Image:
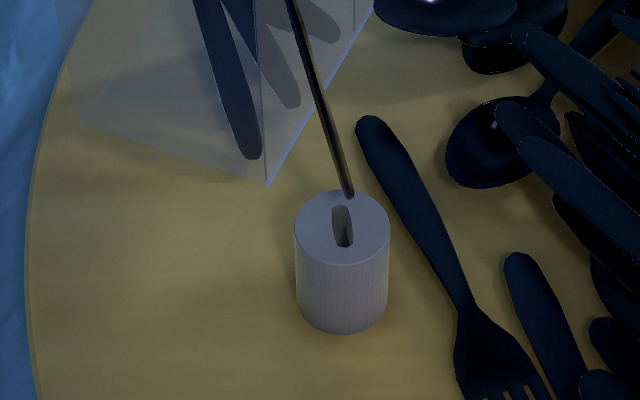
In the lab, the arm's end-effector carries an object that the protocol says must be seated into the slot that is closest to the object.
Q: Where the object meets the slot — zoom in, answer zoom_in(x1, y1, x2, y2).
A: zoom_in(210, 130, 430, 350)
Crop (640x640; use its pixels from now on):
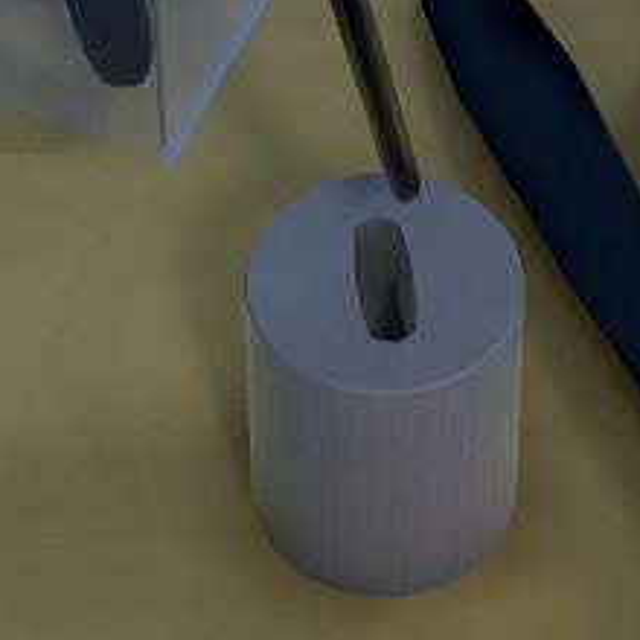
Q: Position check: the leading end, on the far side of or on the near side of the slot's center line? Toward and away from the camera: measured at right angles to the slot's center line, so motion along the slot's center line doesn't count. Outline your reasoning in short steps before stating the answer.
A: Leading end at (406, 183), slot at (384, 278)
Gap along the axis ≈ 13.9 mm
Pushed straight in, it lands at (405, 273)
Its miss has a component of 5.8 px to the far side
Scale that way ≈ 8.1 px/mm
Offset = 5.8 / 8.1 = 0.7 mm
So: Far side
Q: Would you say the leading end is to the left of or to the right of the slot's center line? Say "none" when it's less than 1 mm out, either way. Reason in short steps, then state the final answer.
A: Leading end at (406, 183), slot at (384, 278)
Gap along the axis ≈ 13.9 mm
Pushed straight in, it lands at (405, 273)
Its miss has a component of 20.8 px right
Scale that way ≈ 10.25 px/mm
Offset = 20.8 / 10.25 = 2.0 mm
So: Right
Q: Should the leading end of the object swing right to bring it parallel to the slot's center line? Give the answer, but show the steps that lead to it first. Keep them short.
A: Leading end at (406, 183)
20 mm back along its center line: (365, 51)
If it were straight, that would be at (407, 46)
The difference has a component of 41.4 px left
At about 10.92 px/mm, that's 41.4 / 10.92 = 3.8 mm
Its back end leans asin(3.8 / 20) = 11° that way, so its leading end points right
So: No
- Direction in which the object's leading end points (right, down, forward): [0.20, 0.60, 0.77]
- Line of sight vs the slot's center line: 38 degrees
